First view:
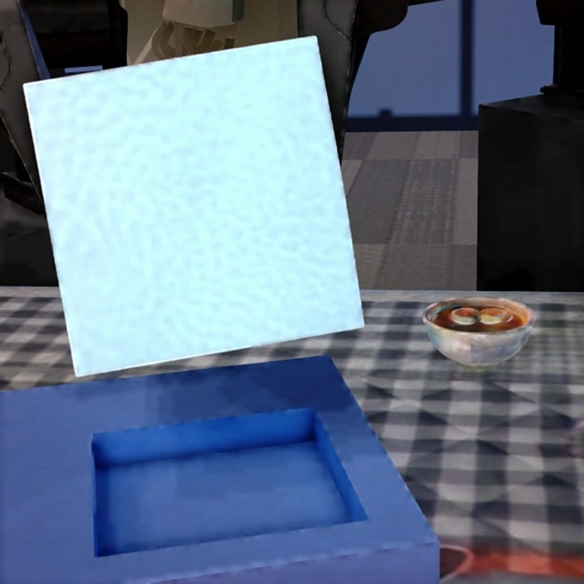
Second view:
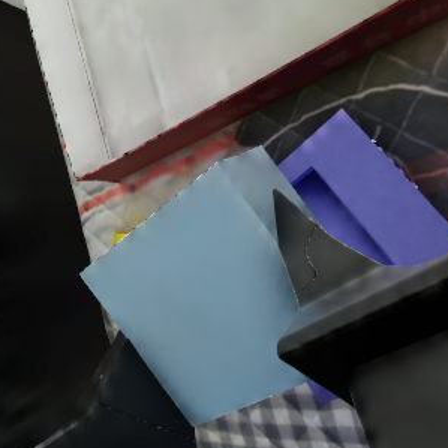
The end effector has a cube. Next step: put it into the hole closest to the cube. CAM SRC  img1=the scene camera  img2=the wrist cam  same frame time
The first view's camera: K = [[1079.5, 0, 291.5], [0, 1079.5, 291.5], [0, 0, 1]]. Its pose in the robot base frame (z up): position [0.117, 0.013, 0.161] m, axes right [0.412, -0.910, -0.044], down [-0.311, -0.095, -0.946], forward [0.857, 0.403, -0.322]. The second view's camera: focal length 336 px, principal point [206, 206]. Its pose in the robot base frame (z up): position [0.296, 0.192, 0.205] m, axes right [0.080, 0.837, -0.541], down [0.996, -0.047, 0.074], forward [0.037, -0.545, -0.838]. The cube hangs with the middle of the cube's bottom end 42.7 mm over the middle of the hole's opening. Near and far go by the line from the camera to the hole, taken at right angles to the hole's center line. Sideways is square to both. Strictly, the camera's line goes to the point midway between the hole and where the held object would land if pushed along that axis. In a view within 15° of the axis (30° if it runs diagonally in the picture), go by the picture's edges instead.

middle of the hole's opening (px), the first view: [217, 472]
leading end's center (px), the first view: [221, 337]
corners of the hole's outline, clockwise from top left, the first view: [91, 433], [313, 406], [369, 519], [93, 558]
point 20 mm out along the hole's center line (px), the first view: [212, 401]
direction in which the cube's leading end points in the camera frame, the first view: [0.16, 0.98, 0.07]
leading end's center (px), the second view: [248, 241]
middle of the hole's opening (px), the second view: [302, 250]
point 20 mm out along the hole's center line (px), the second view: [290, 258]
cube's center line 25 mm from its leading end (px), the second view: [234, 263]
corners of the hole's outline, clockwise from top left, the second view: [228, 235], [311, 165], [399, 270], [294, 330]
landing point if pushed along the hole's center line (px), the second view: [282, 228]
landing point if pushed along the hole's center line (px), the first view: [232, 501]

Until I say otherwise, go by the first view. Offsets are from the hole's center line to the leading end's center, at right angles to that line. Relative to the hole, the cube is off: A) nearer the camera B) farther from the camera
A

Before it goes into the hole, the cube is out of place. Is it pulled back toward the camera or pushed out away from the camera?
Pulled back

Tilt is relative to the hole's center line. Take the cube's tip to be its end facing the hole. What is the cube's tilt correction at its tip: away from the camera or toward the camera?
The tip needs 15° away from the camera.

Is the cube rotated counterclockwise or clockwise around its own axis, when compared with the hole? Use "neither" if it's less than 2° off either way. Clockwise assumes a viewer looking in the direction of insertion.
clockwise

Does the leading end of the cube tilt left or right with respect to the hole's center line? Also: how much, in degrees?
6° right

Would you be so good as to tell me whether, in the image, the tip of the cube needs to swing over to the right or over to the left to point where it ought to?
It needs to swing 6° over to the left.

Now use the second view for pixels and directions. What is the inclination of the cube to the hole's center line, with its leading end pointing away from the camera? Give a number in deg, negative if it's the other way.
+7

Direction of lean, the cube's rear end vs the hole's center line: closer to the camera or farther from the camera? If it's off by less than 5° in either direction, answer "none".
closer
